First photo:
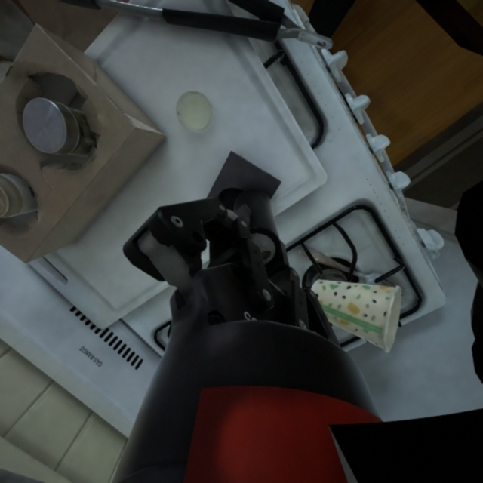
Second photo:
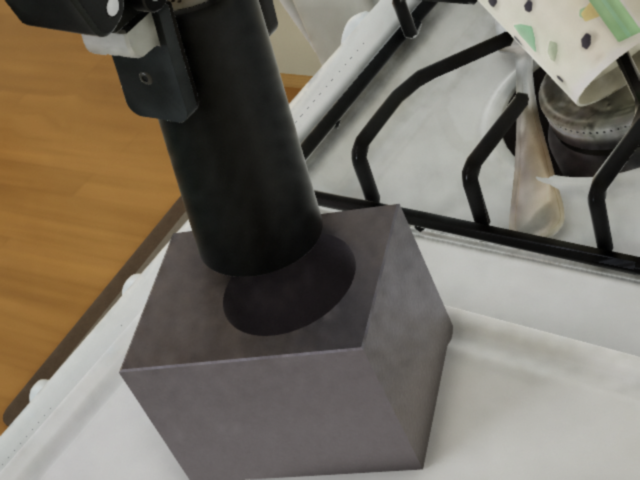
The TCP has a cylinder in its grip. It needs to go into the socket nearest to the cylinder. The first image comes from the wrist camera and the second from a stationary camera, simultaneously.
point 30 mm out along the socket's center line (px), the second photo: (252, 213)
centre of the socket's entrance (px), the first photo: (233, 207)
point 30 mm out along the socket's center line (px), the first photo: (230, 213)
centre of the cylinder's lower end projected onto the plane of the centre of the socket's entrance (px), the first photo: (252, 206)
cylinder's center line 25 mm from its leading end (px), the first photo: (253, 216)

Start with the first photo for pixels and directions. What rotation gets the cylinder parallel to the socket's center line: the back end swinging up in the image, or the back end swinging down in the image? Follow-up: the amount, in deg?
8.9° up

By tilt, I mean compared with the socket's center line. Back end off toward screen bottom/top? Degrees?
Toward screen bottom, 8.9°
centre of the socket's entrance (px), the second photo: (288, 282)
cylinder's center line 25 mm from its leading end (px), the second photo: (242, 174)
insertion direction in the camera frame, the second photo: [0.35, 0.71, 0.62]
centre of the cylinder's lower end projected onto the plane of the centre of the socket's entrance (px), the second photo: (265, 246)
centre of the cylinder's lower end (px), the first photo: (252, 207)

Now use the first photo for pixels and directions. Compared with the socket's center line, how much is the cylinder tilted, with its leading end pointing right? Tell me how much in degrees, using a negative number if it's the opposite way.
-1.4
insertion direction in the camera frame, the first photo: [0.05, -0.34, 0.94]
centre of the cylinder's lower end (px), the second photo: (260, 236)

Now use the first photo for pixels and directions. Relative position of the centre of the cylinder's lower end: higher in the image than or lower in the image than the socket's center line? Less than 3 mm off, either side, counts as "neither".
neither

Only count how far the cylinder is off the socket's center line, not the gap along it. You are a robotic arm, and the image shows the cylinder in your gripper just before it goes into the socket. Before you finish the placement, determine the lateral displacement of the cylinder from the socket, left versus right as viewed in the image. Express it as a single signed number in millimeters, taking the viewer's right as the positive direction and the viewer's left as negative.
+22.1 mm

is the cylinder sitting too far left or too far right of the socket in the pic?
too far right

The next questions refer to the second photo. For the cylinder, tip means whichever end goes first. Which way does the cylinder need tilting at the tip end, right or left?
Right

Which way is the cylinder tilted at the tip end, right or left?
Left

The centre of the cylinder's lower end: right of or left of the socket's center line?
left

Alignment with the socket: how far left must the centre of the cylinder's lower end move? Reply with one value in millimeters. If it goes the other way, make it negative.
-1.0
